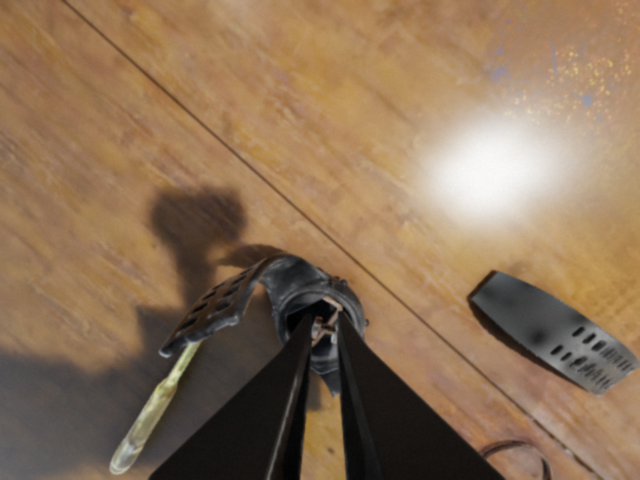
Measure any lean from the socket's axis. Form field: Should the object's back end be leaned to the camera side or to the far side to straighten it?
The back end should be leaned 21° to the camera side.
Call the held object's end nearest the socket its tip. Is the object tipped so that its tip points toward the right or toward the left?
Its tip points toward the left.
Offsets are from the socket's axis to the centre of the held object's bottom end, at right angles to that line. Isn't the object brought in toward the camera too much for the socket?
Yes
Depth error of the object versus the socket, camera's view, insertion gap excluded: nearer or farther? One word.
nearer
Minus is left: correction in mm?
-4.3 mm
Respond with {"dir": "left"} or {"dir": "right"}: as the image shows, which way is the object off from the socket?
{"dir": "right"}
